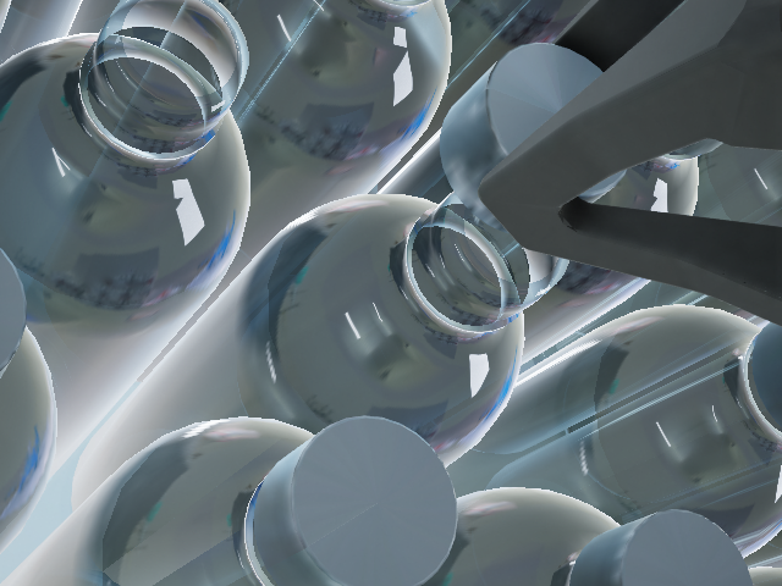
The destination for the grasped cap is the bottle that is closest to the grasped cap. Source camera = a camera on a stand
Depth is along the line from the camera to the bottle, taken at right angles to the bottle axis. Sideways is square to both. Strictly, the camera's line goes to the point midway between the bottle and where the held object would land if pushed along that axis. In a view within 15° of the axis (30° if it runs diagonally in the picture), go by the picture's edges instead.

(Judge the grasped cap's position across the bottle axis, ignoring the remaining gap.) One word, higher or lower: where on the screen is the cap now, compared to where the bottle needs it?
higher
